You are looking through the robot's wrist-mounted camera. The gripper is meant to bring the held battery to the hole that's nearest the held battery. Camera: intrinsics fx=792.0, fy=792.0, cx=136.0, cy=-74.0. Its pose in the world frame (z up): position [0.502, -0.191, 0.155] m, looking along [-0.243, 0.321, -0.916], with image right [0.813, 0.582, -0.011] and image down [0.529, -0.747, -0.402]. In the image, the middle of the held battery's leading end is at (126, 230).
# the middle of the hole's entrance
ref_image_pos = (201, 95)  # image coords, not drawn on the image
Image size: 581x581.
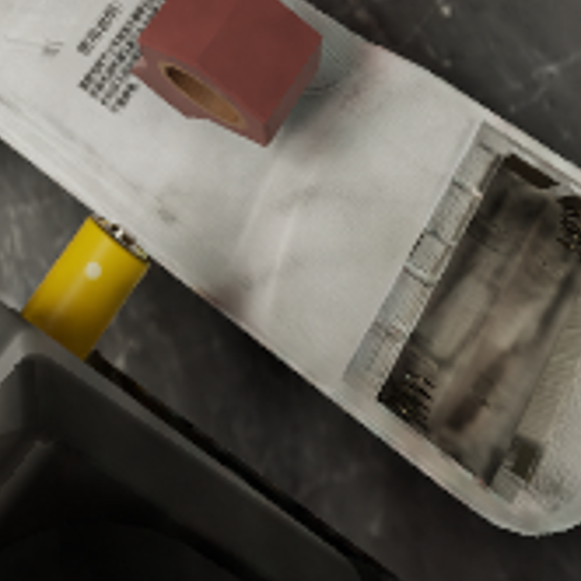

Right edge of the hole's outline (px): (239, 122)
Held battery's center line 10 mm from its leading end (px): (80, 295)
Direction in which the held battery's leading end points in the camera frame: [0.60, -0.78, 0.17]
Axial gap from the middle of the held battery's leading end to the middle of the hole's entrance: 21.4 mm
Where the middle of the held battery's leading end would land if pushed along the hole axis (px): (216, 98)
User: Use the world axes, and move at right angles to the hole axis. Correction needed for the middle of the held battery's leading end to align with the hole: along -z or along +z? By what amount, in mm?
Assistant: Unclear from this view: somewhere between 11.0 mm -z and 0.0 mm. I'd look again from closer, or from another side.
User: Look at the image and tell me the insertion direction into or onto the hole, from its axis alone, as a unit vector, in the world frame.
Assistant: [0.01, 1.00, 0.00]
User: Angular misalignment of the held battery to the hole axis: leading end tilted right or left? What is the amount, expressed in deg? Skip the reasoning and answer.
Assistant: 1° right
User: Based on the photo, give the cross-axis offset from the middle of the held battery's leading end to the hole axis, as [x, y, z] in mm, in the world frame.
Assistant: [-2.3, 0.0, -4.2]
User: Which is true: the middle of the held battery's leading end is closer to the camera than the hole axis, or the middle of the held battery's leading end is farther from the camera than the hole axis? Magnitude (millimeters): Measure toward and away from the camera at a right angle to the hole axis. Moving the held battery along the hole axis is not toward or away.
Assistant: Can't tell exactly from this view: somewhere between 6.0 mm closer and 5.0 mm farther. I'd look again from closer, or from another side.
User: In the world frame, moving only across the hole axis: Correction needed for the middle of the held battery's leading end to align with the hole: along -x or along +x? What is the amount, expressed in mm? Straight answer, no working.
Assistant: 2.3 mm -x
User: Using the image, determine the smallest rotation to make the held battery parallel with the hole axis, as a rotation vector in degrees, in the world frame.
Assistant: [-9, 0, 1]
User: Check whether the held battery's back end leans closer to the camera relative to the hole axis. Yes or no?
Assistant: No
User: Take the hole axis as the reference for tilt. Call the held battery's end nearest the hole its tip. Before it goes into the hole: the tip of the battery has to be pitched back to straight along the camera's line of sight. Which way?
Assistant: Away from the lens
